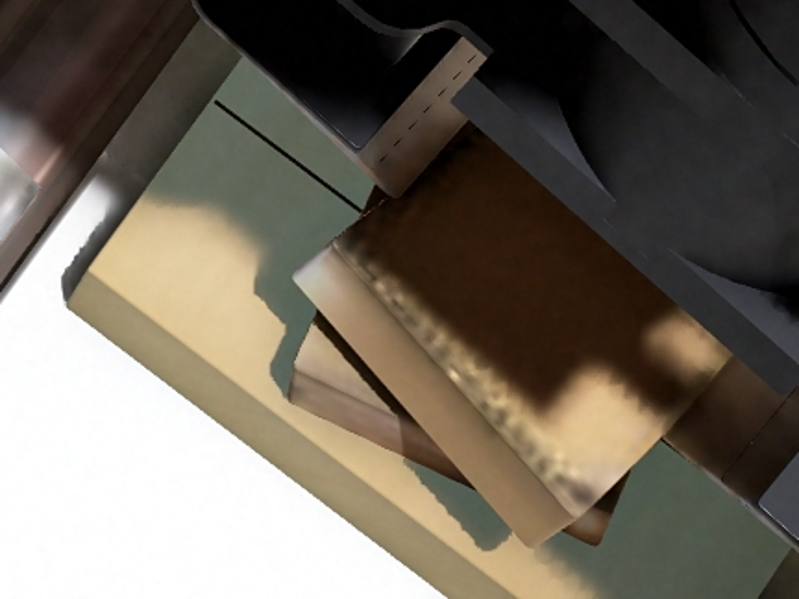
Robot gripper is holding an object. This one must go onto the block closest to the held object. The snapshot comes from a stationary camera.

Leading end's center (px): (535, 305)
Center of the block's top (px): (522, 282)
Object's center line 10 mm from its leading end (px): (553, 287)
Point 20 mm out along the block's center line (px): (555, 249)
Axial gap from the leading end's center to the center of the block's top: 3.9 mm
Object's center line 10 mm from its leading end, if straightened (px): (552, 289)
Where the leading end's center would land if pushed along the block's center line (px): (529, 311)
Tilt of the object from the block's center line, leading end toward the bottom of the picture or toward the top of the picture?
Down
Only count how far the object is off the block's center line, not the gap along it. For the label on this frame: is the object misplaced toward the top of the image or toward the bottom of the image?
Bottom
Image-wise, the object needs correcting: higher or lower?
Higher
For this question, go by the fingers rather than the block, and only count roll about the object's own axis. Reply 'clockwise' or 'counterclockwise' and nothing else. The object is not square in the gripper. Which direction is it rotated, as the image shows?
clockwise
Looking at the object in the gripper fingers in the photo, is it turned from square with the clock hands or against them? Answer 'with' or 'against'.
with
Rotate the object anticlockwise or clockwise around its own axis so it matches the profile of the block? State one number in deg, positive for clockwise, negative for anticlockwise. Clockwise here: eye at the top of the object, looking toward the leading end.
-26
